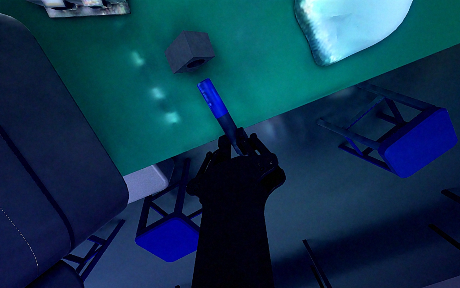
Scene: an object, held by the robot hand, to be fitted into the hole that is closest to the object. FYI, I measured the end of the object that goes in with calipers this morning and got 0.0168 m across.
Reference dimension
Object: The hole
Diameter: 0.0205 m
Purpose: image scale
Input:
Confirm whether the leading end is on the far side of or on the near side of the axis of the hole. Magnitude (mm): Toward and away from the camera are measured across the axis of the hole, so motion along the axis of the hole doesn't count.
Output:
Hard to tell from this view: probably between 6.0 mm to the near side and 9.0 mm to the far side. I'd look again from closer, or from another side.
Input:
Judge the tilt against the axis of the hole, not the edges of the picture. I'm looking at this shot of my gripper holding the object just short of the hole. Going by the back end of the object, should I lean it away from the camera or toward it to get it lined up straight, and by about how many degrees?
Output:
Toward the camera, 6°
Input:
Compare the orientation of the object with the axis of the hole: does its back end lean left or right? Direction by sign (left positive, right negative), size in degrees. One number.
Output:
-10
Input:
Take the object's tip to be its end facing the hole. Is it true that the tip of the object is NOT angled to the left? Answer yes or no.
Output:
no
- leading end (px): (202, 81)
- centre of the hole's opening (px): (195, 63)
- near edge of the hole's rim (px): (194, 60)
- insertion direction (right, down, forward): [-0.34, -0.91, -0.23]
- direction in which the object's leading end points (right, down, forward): [-0.49, -0.81, -0.33]
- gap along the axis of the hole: 19.4 mm
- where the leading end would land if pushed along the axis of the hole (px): (195, 63)
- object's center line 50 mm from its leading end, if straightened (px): (218, 124)
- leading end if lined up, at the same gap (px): (202, 81)
